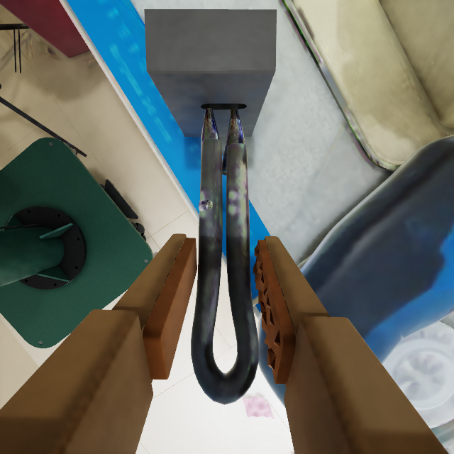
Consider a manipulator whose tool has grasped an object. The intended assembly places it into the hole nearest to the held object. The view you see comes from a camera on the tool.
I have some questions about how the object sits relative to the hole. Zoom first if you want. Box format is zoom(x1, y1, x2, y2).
zoom(140, 80, 300, 240)
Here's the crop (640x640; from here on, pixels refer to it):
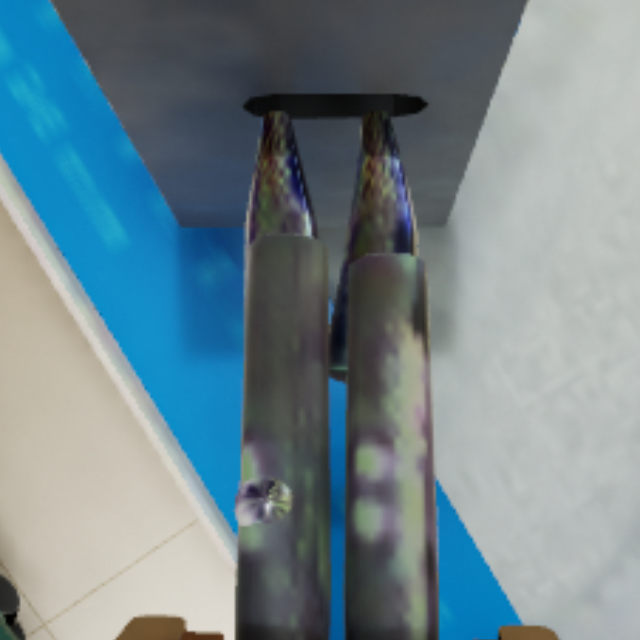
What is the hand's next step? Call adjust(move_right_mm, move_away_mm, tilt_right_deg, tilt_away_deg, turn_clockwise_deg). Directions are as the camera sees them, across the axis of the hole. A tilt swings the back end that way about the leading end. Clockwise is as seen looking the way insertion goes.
adjust(0.8, 0.4, 0, 19, 0)
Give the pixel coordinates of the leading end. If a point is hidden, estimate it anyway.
[326, 112]
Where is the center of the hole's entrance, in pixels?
[335, 106]
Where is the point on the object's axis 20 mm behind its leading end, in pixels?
[326, 293]
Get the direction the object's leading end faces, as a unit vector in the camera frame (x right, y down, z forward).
[-0.01, -0.97, 0.23]
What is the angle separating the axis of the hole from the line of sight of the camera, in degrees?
65.5
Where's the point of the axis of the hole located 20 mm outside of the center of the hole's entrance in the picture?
[336, 313]
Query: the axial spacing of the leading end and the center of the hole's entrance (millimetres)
1
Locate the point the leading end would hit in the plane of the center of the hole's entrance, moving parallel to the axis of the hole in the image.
[326, 104]
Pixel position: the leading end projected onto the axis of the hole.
[335, 114]
